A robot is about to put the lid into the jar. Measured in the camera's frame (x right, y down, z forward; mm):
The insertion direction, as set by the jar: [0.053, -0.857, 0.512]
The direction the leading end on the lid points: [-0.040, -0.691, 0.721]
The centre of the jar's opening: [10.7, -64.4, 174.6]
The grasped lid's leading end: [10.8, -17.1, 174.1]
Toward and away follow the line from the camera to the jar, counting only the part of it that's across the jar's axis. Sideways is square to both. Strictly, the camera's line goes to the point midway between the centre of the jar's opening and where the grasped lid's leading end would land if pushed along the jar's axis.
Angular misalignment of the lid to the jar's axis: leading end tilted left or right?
Left

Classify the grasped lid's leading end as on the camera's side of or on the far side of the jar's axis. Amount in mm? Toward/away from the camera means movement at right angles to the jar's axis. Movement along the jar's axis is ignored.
Far side, 24 mm

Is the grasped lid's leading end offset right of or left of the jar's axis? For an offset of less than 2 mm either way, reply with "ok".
ok

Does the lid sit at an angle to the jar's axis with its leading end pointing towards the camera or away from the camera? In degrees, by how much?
Away, 15 deg
